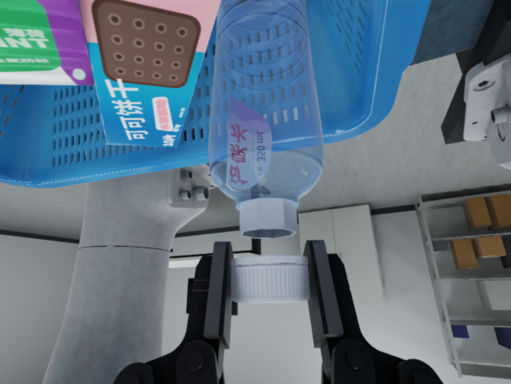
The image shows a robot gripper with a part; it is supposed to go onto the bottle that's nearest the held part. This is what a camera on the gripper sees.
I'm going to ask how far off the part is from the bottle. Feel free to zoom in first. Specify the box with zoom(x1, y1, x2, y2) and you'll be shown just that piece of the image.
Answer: zoom(210, 220, 330, 340)
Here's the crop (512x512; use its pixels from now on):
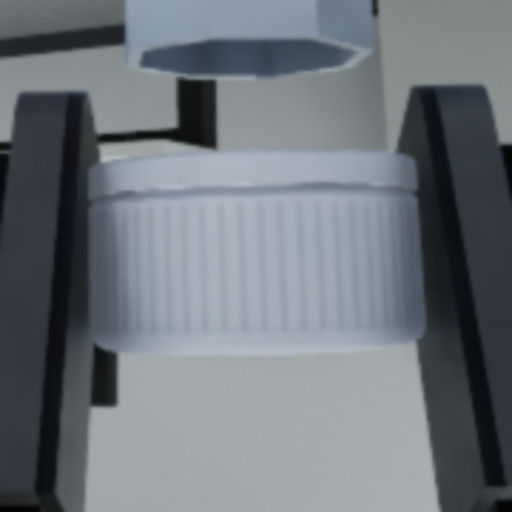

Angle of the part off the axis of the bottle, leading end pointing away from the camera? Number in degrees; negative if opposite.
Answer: -0.1

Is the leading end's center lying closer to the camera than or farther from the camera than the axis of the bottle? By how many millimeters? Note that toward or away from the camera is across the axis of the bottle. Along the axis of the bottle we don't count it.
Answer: closer, 4.0 mm

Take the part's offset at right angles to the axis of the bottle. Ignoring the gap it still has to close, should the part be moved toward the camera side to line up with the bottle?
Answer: No
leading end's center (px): x=250, y=164
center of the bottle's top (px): x=247, y=59
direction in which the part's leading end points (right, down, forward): [-0.02, -0.95, 0.32]
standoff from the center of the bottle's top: 11.4 mm
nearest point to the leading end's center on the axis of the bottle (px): x=250, y=168
